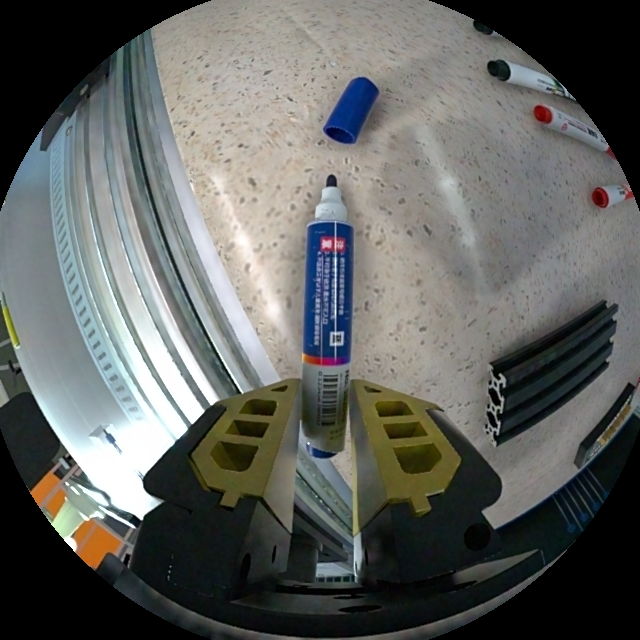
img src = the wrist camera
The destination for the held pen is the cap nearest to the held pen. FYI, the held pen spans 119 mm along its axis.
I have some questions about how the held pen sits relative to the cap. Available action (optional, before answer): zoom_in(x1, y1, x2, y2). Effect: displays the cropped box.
zoom_in(280, 120, 430, 270)
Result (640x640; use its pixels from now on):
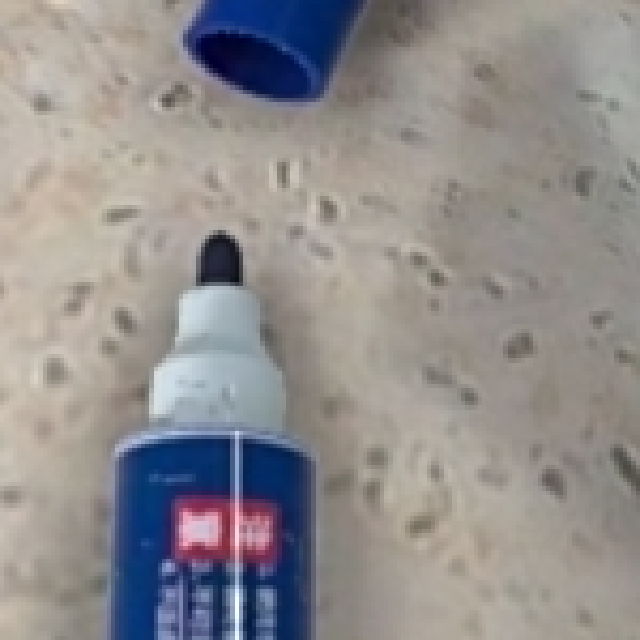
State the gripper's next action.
Swing the held pen's rear end 19 deg left and 15 deg farther from the camera, pivoting on its leading end. Move the held pen 4 mm left. Then slide it straight in.
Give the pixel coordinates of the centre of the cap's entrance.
x=253, y=65
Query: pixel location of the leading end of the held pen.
x=220, y=233
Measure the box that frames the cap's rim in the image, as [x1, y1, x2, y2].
[196, 31, 312, 97]
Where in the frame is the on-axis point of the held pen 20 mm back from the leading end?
x=217, y=416
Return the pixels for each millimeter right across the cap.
9.9
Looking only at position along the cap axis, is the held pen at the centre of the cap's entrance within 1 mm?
No
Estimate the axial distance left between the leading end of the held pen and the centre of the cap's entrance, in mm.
20
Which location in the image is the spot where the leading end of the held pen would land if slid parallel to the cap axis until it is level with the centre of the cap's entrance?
x=294, y=78
